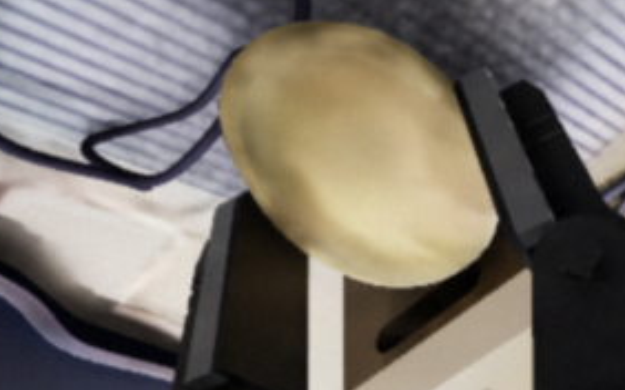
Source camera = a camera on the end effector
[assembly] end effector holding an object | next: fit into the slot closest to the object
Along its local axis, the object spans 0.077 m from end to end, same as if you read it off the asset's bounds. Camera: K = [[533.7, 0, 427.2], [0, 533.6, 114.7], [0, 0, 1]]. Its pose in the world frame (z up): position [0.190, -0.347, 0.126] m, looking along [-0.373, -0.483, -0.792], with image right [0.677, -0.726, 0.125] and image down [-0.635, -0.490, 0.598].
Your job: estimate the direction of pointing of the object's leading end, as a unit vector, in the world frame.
[-0.42, -0.90, -0.05]
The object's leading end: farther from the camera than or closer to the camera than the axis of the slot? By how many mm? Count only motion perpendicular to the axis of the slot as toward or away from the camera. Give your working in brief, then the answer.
Leading end at (442, 274), slot at (425, 309)
Gap along the axis ≈ 2.4 mm
Pushed straight in, it lands at (449, 277)
Its miss has a component of 10.5 px closer to the camera
Scale that way ≈ 2.53 px/mm
Offset = 10.5 / 2.53 = 4.2 mm
Answer: Closer, 4.2 mm
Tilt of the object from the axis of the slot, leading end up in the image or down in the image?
Down
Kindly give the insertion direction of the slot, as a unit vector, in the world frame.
[0.00, -1.00, 0.00]
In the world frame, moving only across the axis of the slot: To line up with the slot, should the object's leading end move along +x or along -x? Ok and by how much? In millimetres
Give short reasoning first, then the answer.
Move down in the image ≈ 9.5 mm, along [-0.72, 0.00, 0.70]
Move farther from the camera ≈ 4.2 mm, along [-0.70, 0.00, -0.72]
x: 9.5 × -0.72 + 4.2 × -0.7 = -9.8 mm
Answer: -x, 9.8 mm
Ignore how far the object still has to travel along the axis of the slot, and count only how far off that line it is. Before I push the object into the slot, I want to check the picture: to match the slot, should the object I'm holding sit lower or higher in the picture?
lower
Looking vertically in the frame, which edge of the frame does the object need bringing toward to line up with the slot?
The bottom edge
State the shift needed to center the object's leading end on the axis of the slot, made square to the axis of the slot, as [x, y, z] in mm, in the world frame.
[-9.7, 0.0, 3.6]
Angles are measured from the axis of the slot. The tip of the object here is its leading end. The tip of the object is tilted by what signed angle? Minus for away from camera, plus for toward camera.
-20°
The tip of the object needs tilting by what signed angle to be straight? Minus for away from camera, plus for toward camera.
+20°
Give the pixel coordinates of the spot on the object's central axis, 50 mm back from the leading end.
(351, 142)
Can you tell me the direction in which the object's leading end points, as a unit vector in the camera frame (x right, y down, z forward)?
[0.36, 0.68, 0.63]
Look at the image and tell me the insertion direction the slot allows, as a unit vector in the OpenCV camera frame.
[0.73, 0.49, 0.48]
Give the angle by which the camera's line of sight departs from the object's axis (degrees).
36°
